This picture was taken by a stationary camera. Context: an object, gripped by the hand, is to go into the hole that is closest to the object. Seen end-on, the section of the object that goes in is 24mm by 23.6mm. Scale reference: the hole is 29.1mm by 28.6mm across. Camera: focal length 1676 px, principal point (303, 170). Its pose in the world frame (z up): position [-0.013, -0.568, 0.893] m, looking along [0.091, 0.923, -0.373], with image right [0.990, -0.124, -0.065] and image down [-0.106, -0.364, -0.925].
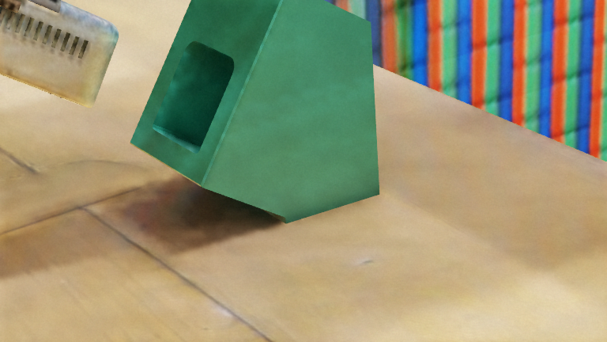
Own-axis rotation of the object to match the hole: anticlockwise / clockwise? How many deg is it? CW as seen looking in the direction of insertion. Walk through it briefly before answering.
Across its leading end, its midline runs from (86, 107) to (116, 29)
Matched to the hole, that would run from (84, 106) to (118, 29)
So it's rolled about 6° anticlockwise
Final answer: Clockwise, 6°
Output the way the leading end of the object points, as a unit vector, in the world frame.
[0.76, 0.36, -0.54]
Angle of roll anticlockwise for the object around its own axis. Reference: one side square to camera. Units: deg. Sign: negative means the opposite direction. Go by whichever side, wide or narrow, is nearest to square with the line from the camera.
3
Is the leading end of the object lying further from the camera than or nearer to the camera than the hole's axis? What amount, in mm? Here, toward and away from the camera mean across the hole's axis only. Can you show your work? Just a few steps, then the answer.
Leading end at (101, 68), hole at (193, 95)
Gap along the axis ≈ 31.8 mm
Pushed straight in, it lands at (191, 103)
Its miss has a component of 1.4 px nearer to the camera
Scale that way ≈ 1.87 px/mm
Offset = 1.4 / 1.87 = 0.7 mm
Final answer: Nearer, 0.7 mm
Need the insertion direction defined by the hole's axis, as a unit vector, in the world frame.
[0.76, 0.36, -0.54]
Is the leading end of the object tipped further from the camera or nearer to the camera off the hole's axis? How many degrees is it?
Further, 1°
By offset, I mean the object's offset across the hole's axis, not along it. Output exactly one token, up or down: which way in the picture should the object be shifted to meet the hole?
up
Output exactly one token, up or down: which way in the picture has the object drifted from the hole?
down
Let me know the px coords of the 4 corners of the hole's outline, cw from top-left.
(189, 37), (238, 60), (197, 155), (151, 128)
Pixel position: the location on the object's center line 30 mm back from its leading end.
(9, 31)
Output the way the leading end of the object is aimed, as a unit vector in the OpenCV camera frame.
[0.74, 0.29, 0.61]
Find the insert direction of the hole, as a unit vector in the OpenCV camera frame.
[0.75, 0.29, 0.60]
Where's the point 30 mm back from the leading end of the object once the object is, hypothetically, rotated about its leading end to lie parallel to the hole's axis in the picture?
(9, 31)
